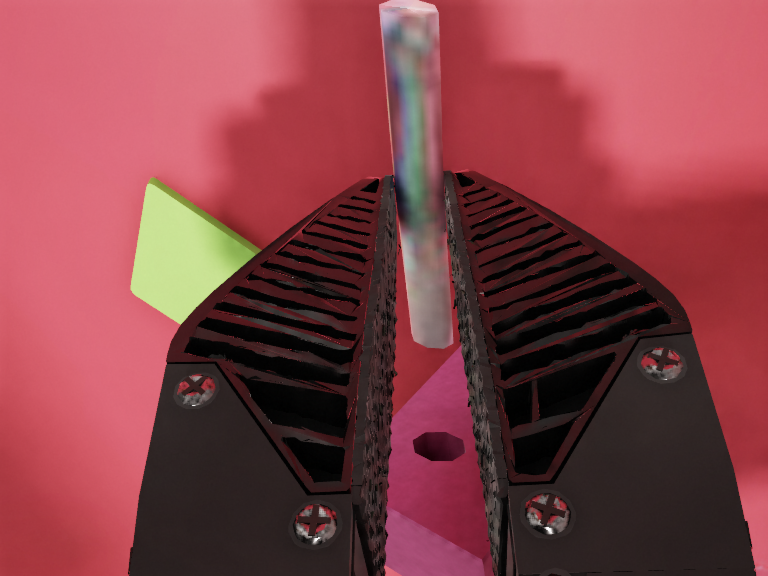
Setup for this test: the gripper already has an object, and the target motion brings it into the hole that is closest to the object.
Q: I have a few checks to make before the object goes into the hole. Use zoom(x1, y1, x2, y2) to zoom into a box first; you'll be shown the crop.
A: zoom(250, 160, 590, 500)
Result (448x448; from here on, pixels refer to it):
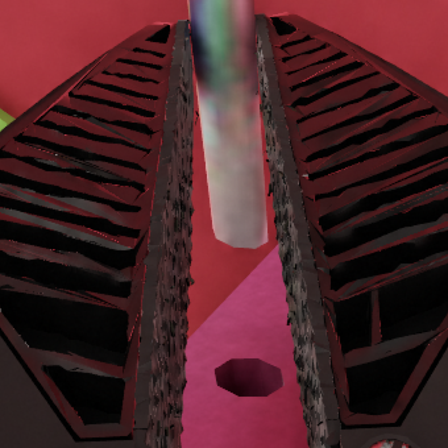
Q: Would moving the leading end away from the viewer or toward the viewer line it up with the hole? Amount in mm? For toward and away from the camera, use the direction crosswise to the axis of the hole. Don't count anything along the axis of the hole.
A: 5 mm toward
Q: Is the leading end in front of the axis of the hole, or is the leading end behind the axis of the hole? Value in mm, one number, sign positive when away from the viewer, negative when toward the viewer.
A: 5
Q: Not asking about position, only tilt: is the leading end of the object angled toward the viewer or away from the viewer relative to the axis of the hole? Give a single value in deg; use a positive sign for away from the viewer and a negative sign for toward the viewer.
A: 8
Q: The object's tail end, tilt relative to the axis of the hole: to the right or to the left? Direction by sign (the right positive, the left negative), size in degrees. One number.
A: 3
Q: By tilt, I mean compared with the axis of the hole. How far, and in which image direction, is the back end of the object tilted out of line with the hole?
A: 3° to the right
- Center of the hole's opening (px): (248, 377)
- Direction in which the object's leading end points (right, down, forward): [0.09, 0.70, 0.71]
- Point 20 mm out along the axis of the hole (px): (234, 293)
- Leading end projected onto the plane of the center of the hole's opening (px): (258, 352)
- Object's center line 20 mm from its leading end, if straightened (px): (224, 133)
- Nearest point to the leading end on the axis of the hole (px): (229, 259)
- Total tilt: 8 degrees
